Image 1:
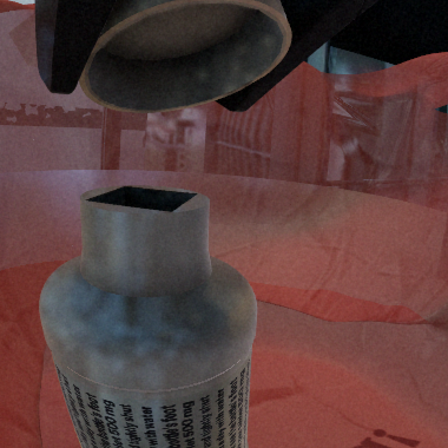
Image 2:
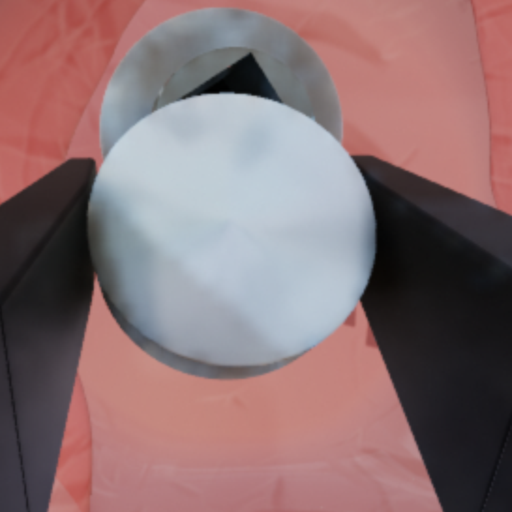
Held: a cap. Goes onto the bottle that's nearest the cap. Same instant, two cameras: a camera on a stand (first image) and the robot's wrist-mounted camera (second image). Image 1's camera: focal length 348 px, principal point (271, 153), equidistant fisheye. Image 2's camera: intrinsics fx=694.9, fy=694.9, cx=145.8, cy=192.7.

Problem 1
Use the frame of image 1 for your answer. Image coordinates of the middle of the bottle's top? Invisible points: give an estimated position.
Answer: (144, 196)
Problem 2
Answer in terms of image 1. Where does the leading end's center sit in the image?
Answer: (187, 67)
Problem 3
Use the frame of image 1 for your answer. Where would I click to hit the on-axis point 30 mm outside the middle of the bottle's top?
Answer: (151, 68)
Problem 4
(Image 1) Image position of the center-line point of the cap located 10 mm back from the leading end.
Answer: (178, 24)
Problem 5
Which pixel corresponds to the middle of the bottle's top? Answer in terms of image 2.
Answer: (233, 128)
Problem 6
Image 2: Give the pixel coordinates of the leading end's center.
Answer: (221, 249)
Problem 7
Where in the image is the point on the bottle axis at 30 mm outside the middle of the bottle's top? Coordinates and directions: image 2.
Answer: (256, 123)
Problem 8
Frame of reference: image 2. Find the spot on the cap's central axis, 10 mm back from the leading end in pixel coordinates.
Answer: (228, 229)
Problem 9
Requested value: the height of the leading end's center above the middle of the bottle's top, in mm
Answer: 27.9
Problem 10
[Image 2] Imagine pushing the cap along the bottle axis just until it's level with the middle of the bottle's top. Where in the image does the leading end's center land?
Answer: (208, 227)
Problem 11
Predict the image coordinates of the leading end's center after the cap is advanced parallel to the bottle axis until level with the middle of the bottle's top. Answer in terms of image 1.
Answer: (180, 218)
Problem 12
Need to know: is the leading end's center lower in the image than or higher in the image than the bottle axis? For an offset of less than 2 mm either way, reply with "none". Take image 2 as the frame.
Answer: Lower
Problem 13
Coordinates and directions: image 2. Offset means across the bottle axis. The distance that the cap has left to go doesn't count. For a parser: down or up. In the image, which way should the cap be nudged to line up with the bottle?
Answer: up
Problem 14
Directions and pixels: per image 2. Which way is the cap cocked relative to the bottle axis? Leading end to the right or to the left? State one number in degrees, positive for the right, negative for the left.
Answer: 0
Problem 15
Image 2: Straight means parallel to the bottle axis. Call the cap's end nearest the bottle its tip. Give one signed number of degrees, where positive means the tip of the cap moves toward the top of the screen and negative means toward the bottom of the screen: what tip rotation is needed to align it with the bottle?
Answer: 25
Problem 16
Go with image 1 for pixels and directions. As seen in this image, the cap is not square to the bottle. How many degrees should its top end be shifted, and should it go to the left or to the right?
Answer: 15 degrees, to the right
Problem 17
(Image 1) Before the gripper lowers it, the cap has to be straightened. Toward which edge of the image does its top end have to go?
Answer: Right
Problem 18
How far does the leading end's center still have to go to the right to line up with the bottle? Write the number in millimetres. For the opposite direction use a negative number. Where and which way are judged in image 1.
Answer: -7.6
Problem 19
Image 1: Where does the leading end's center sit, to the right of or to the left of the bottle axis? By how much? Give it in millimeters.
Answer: 7.6 mm right
